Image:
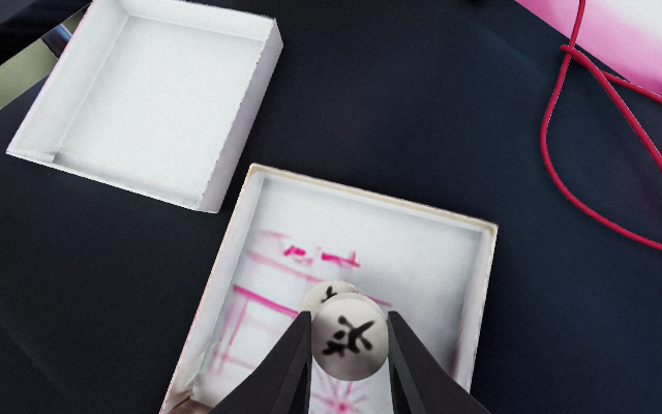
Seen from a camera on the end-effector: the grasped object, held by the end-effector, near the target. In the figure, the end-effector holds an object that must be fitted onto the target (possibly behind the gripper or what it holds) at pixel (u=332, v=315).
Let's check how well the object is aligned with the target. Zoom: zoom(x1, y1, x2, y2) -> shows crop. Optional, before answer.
zoom(240, 204, 450, 414)
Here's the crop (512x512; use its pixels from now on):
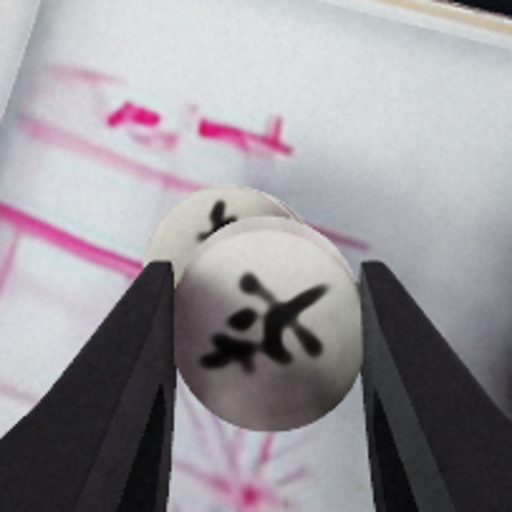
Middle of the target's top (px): (225, 272)
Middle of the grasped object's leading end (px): (268, 307)
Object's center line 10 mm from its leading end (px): (267, 330)
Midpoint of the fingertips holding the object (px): (266, 295)
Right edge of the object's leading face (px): (359, 307)
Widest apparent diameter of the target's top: 180 px
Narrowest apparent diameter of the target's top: 169 px

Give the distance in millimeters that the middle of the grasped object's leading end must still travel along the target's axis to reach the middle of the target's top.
Hard to tell from nearly end-on: about 3 to 17 mm. A side view would help.
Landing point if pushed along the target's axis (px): (269, 302)
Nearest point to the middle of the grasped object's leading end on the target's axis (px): (221, 275)
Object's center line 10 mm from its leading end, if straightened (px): (265, 316)

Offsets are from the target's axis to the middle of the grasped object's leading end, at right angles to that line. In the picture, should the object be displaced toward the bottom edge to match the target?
No

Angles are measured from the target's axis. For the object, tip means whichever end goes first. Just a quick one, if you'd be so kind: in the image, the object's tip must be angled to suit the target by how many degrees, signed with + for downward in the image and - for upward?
+10°

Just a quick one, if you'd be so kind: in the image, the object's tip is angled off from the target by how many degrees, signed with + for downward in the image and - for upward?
-10°

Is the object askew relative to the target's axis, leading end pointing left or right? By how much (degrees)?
2° left
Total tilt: 10°
